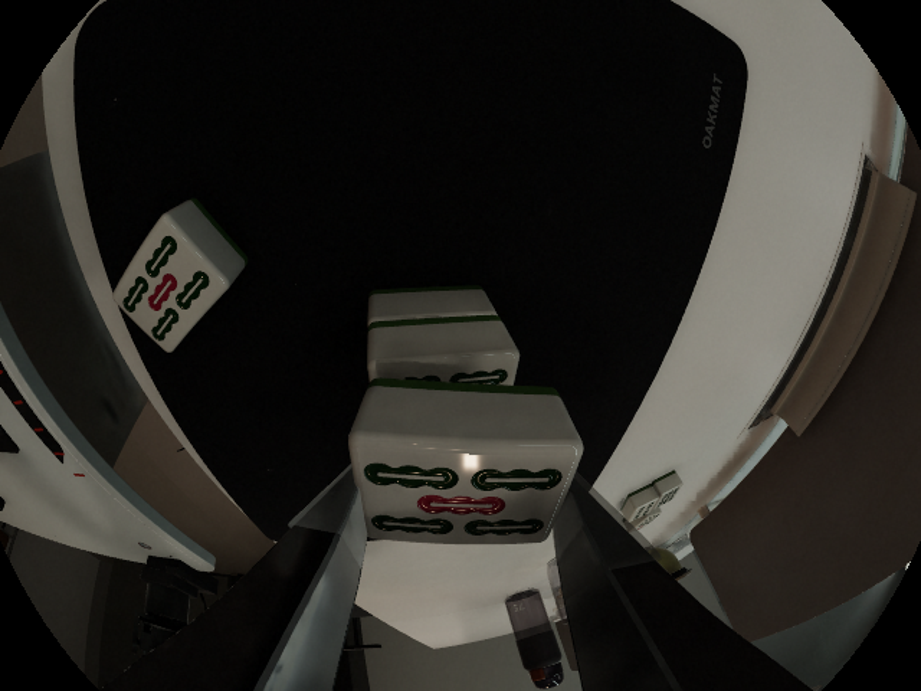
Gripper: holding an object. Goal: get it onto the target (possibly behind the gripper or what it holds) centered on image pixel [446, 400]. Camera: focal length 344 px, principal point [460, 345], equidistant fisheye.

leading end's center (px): [460, 437]
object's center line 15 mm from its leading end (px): [462, 481]
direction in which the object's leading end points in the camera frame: [-0.02, -0.41, 0.91]
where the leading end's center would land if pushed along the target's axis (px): [446, 384]
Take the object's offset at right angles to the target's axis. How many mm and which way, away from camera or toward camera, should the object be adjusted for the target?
6.4 mm away from the camera.
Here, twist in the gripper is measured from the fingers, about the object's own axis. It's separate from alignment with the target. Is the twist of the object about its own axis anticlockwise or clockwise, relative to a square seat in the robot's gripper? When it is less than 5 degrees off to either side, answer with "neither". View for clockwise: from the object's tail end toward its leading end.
neither
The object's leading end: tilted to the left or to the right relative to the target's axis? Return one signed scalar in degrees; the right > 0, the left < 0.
8
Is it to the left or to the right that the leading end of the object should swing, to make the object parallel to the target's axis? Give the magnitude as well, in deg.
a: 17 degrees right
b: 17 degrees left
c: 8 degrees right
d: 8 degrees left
d
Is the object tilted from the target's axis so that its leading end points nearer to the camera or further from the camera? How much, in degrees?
14 degrees further
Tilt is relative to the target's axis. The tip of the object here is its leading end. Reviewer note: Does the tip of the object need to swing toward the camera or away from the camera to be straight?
The tip needs to swing 14° toward the camera.
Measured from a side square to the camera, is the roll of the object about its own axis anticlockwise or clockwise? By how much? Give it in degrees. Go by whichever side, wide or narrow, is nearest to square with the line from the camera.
6 degrees clockwise
